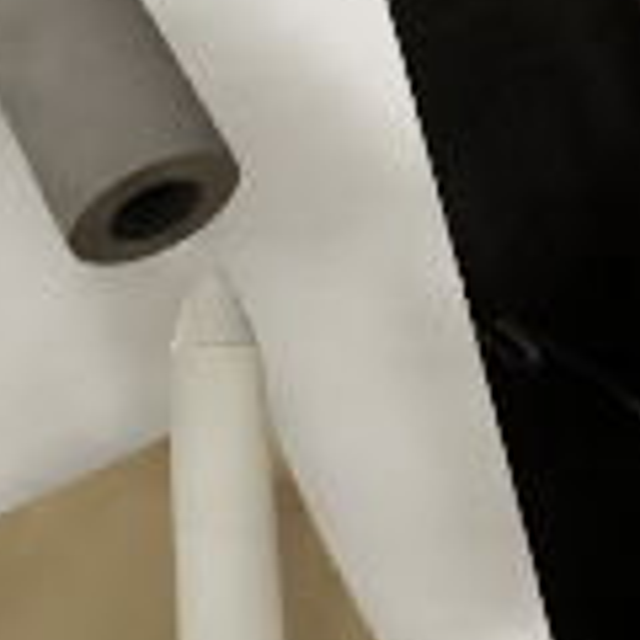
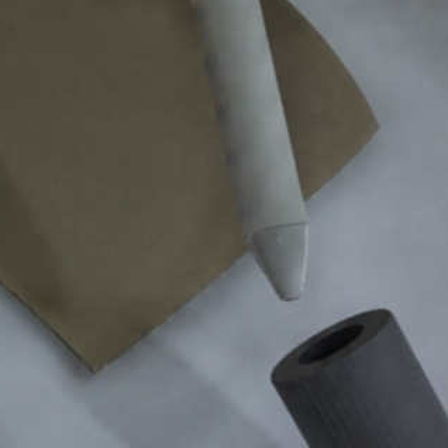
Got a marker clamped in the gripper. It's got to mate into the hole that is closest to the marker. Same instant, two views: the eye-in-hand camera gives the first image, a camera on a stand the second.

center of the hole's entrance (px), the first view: (155, 211)
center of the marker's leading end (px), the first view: (210, 271)
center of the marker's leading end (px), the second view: (291, 300)
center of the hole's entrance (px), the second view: (330, 344)
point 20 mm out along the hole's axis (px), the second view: (270, 235)
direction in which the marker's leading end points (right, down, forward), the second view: [0.22, 0.97, -0.08]
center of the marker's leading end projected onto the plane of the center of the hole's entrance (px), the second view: (320, 352)
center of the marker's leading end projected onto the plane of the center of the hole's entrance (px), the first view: (173, 205)
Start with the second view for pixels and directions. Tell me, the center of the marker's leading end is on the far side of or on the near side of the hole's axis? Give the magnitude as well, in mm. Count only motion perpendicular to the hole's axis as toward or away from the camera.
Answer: 1.2 mm to the near side
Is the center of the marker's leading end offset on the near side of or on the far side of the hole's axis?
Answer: near side
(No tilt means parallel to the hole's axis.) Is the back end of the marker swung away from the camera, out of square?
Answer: Yes
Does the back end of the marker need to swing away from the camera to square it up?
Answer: No
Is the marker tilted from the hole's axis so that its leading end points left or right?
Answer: left
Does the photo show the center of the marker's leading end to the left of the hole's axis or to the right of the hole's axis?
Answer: left
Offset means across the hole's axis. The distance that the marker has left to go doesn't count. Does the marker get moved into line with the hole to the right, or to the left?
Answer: right
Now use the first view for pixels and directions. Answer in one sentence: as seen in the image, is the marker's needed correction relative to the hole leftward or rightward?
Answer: Its needed correction is leftward.
